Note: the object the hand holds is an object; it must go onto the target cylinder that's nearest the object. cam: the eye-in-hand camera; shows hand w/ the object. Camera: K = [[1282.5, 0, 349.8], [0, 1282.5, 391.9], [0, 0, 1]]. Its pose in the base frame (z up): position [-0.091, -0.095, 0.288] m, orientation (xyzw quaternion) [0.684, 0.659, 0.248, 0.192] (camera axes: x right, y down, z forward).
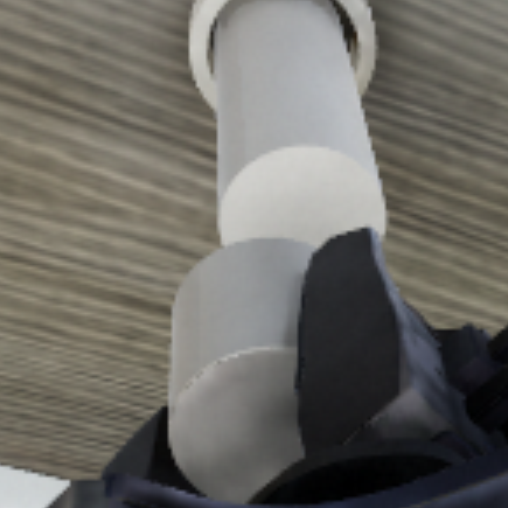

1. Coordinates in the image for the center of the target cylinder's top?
[302, 223]
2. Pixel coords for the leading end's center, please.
[269, 320]
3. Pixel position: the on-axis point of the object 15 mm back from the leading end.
[274, 377]
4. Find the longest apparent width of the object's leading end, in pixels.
193
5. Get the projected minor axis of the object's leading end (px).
160
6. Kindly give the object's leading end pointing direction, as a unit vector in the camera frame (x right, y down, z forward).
[-0.10, -0.58, 0.81]
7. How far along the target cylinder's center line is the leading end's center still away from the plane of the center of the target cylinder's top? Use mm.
30.9 mm
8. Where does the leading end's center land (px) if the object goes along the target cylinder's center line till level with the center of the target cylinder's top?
[262, 222]
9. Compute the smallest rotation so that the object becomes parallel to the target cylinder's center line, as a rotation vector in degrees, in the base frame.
[1, 0, 0]
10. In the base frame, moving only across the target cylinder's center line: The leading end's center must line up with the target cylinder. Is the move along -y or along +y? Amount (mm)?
6.9 mm +y
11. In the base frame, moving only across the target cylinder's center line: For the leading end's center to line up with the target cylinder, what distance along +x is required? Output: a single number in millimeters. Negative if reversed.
0.5
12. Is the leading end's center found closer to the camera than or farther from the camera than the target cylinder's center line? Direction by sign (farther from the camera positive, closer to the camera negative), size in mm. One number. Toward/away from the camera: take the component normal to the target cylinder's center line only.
-0.8
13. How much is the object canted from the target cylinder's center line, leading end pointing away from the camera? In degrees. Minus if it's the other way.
0
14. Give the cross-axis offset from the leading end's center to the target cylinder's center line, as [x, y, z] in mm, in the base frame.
[0.5, 6.9, 0.0]
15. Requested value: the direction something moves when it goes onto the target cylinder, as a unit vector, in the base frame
[0.00, 0.00, -1.00]
